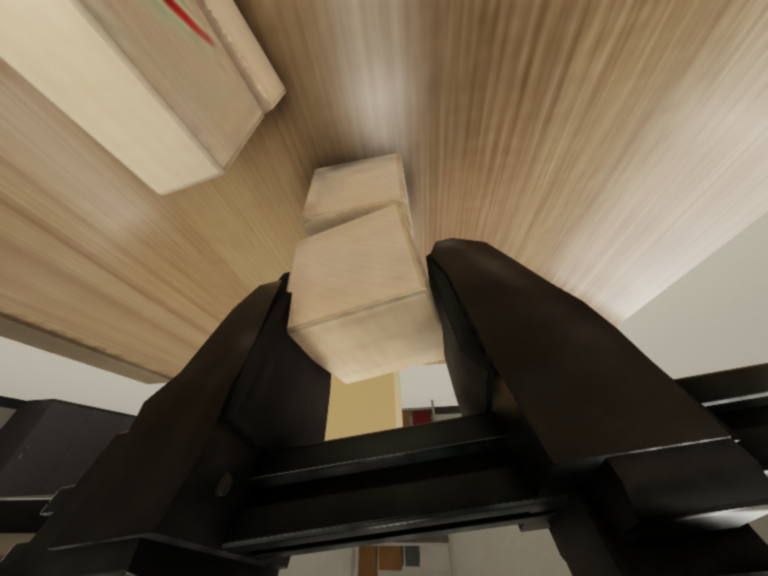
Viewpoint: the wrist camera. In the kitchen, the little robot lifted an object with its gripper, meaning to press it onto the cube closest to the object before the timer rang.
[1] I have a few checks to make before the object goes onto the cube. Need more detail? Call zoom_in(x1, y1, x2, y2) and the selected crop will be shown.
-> zoom_in(230, 140, 520, 430)
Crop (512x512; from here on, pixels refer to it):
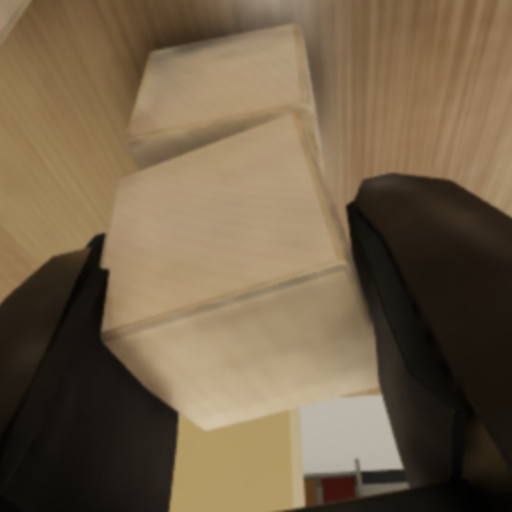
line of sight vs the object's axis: 40°
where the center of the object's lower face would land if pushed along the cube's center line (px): (243, 192)
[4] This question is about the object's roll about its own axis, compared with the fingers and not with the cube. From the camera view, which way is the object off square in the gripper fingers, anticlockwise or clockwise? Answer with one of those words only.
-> anticlockwise
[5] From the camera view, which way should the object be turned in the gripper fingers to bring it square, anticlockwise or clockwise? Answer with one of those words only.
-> clockwise
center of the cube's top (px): (238, 192)
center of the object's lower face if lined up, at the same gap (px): (238, 214)
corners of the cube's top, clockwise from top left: (119, 143), (313, 103), (333, 231), (186, 254)
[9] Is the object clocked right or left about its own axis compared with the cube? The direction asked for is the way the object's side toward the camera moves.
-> left
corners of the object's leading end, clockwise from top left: (113, 179), (300, 104), (348, 241), (203, 289)
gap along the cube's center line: 5 mm
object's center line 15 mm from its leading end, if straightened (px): (241, 284)
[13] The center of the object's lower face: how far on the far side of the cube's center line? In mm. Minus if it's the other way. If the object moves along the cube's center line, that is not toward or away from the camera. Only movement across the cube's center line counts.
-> 0
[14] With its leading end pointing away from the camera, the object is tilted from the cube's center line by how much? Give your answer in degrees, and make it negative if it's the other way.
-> 6
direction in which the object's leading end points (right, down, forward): [-0.10, -0.72, 0.68]
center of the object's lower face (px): (243, 213)
